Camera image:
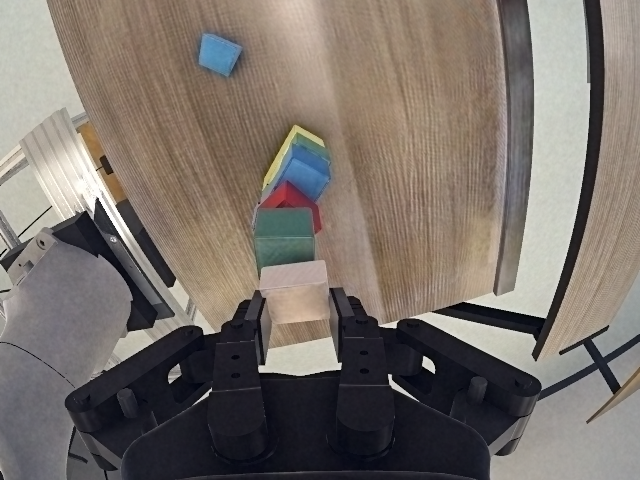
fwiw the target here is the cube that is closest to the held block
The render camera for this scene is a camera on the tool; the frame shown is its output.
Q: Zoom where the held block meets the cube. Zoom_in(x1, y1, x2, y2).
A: zoom_in(210, 200, 340, 330)
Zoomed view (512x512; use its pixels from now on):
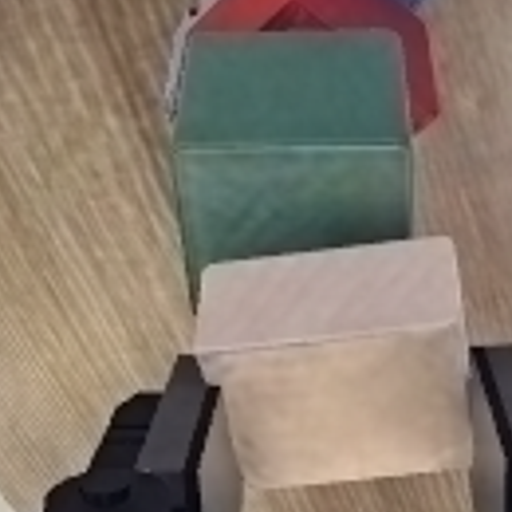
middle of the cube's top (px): [296, 239]
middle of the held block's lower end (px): [344, 324]
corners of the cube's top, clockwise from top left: [166, 148], [415, 140], [413, 319], [191, 326]
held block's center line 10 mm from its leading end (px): [345, 385]
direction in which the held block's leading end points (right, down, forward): [-0.06, -0.66, 0.75]
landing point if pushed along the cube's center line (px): [342, 286]
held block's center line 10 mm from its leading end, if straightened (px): [345, 379]
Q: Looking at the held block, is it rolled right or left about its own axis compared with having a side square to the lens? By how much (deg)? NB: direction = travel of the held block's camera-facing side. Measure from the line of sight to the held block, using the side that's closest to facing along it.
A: left, 9 deg
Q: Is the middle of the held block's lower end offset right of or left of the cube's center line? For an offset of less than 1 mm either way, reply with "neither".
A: right
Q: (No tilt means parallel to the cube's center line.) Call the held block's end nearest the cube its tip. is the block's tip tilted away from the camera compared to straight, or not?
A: no
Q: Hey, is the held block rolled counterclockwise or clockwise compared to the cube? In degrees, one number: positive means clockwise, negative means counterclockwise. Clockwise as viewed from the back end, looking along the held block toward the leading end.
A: -8
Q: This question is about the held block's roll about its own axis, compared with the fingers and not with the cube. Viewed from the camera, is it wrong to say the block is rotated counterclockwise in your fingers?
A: No
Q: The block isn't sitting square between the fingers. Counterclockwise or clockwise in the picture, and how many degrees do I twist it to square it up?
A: Clockwise, 8°
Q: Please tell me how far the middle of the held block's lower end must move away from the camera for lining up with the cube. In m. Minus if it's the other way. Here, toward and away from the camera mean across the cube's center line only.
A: -0.0081
